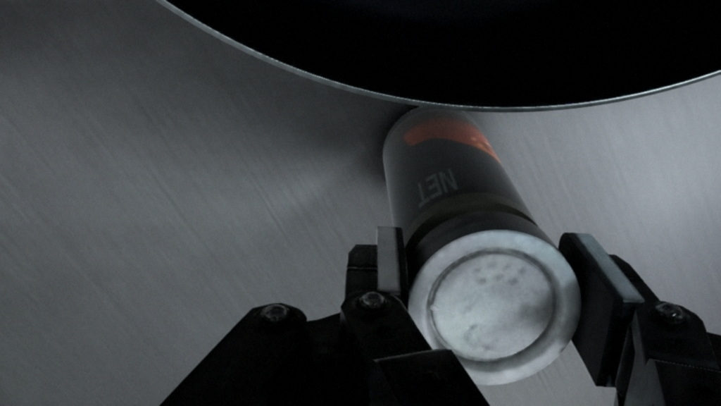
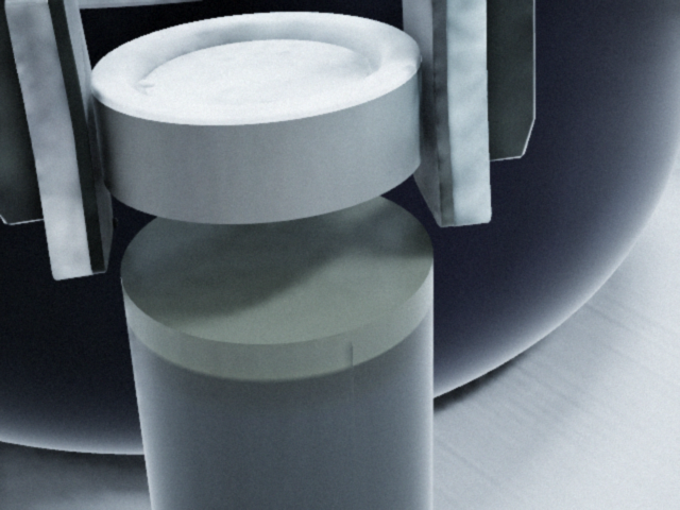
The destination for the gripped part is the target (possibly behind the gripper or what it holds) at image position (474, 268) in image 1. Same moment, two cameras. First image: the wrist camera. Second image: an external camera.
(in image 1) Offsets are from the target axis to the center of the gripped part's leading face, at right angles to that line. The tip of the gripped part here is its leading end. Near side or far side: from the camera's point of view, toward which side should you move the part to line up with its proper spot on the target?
Far side
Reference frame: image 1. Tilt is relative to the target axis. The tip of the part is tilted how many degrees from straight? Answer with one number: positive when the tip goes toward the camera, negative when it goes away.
-5°
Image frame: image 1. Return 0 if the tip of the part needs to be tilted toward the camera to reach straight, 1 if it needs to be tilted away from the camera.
0
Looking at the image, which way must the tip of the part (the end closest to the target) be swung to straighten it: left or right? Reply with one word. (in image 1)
right
